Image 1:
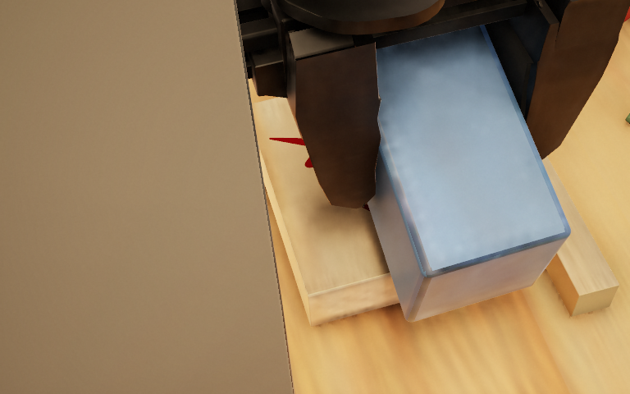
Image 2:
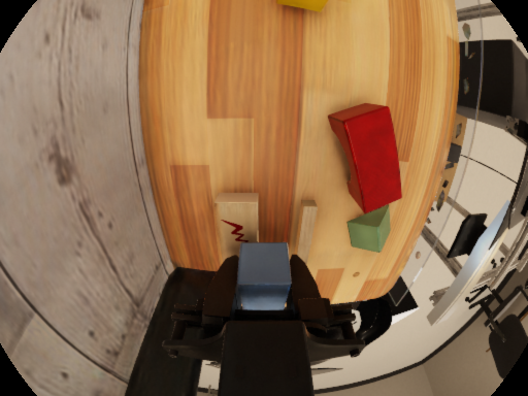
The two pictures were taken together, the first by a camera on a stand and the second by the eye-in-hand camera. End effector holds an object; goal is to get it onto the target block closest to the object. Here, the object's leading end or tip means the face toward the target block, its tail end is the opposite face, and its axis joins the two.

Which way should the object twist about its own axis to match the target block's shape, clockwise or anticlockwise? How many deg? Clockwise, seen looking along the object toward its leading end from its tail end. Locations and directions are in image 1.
0 degrees
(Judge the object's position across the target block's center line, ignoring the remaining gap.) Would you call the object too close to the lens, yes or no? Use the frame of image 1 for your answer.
Yes
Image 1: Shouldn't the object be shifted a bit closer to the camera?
No
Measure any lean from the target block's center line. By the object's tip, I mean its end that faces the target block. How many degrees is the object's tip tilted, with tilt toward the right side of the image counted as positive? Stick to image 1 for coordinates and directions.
-5°
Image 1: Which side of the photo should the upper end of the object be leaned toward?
The left.
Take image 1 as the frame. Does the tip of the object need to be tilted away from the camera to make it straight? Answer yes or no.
no
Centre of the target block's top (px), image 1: (330, 177)
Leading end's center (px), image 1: (426, 181)
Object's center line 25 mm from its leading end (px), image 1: (445, 132)
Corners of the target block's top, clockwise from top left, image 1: (243, 103), (348, 77), (430, 263), (307, 297)
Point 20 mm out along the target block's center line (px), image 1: (327, 123)
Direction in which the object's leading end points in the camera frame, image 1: [-0.04, 0.37, 0.93]
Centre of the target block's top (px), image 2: (238, 239)
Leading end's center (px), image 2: (263, 265)
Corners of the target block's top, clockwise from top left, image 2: (213, 202), (257, 202), (258, 268), (223, 267)
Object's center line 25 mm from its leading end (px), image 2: (263, 297)
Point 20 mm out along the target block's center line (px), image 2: (235, 258)
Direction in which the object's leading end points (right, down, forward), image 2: [0.00, -0.66, 0.75]
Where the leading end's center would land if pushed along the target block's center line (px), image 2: (263, 255)
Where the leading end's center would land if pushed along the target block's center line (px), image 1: (423, 209)
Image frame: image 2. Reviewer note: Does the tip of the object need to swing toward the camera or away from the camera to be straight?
The tip needs to swing 14° away from the camera.
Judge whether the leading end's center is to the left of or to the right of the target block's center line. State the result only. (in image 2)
Right
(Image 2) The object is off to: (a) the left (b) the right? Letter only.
b
